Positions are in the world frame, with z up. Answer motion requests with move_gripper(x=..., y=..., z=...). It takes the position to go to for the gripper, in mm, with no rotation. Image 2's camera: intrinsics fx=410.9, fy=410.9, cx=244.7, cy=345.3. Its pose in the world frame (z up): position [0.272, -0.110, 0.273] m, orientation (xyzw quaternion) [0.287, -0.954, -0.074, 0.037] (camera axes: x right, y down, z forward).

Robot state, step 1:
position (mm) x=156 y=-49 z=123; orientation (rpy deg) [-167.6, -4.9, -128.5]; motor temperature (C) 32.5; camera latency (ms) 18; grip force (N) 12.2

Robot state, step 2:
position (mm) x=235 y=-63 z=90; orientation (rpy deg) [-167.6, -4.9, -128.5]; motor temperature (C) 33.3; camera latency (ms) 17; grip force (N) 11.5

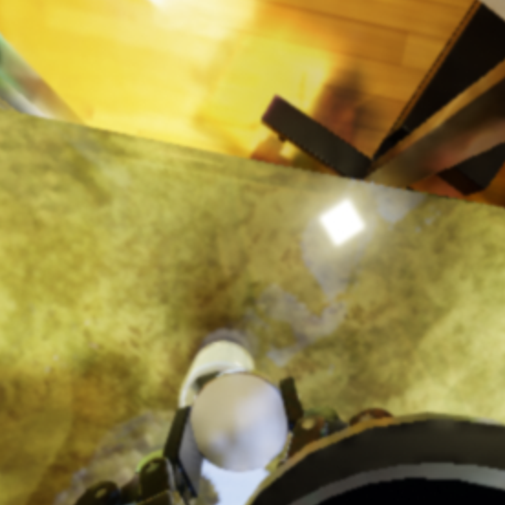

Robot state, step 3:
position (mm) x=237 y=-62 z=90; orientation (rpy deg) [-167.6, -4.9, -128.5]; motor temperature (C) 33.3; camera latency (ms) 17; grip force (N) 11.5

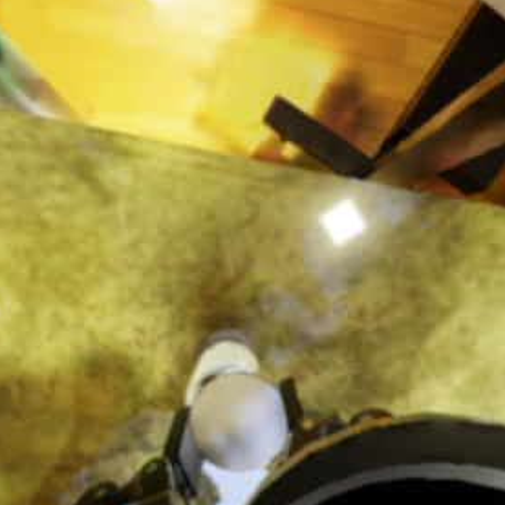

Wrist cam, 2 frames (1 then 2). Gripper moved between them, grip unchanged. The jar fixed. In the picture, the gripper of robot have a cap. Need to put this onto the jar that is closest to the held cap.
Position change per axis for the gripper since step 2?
x=2 y=1 z=0

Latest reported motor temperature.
33.3 C

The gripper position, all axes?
x=237 y=-62 z=90
